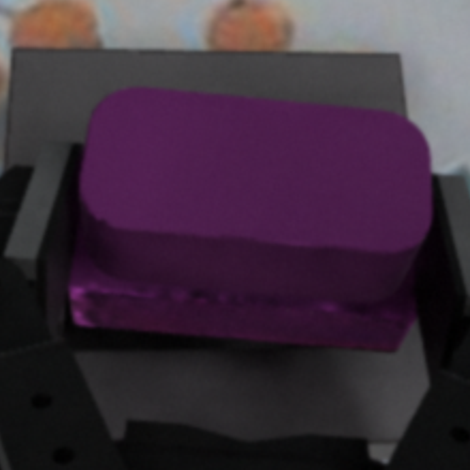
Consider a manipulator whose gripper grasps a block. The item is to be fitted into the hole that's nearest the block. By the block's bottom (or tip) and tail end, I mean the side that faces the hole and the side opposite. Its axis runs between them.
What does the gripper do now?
Swing the block's tail end 3.1° to the right and 5.4° nearer to the camera, pivoting on its bottom. Turn it 6.6° anticlockwise, as seen from its tail end. Shift the block 0.004 m to the left and 0.002 m further from the camera. Then slide it straight in.
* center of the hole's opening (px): (218, 268)
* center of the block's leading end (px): (241, 263)
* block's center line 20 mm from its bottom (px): (249, 220)
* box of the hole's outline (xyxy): [59, 193, 376, 351]
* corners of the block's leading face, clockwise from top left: (95, 178), (396, 206), (398, 354), (72, 324)
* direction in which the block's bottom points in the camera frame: [-0.08, 0.54, 0.84]
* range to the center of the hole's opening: 23.2 cm
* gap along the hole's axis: 0.014 m
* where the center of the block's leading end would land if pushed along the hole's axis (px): (235, 282)
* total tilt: 6.2°
